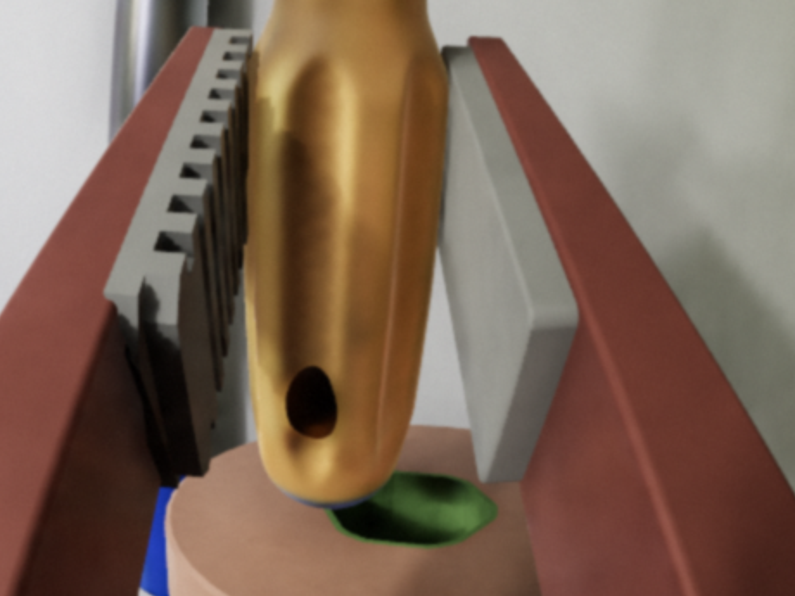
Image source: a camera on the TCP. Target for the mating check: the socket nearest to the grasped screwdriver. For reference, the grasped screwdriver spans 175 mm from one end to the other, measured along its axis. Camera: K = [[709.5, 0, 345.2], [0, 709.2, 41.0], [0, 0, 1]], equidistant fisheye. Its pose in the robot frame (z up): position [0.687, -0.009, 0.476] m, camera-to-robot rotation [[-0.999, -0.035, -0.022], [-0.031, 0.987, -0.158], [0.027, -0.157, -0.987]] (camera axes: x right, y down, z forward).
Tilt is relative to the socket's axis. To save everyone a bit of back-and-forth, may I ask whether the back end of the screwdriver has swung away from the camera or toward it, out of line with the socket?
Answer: Toward
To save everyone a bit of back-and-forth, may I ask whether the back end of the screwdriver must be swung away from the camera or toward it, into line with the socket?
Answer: Away
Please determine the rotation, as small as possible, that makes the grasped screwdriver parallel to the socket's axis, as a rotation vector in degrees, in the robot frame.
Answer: [17, 0, 0]
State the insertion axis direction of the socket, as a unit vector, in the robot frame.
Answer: [0.00, 1.00, 0.00]
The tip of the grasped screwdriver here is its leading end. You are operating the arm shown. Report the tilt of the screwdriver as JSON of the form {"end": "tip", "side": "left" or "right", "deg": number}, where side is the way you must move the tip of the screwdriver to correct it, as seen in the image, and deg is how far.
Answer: {"end": "tip", "side": "right", "deg": 2}
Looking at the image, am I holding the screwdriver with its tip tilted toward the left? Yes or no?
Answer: Yes
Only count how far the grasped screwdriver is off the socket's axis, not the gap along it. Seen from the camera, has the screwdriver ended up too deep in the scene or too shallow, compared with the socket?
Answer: Too shallow
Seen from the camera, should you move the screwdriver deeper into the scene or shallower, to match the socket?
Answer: Deeper
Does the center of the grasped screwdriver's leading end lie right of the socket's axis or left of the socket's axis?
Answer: left
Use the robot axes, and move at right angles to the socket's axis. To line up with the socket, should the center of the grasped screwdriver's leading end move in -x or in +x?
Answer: -x
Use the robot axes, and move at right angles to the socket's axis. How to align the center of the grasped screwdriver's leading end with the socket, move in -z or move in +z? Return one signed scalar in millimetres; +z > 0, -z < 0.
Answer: -3
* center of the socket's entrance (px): (408, 505)
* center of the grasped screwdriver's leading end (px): (327, 481)
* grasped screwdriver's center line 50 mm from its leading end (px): (346, 104)
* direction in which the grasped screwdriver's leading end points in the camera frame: [-0.05, 0.99, 0.13]
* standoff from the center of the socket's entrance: 5 mm
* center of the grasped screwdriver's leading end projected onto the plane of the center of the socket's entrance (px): (326, 515)
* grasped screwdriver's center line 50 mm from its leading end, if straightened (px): (339, 95)
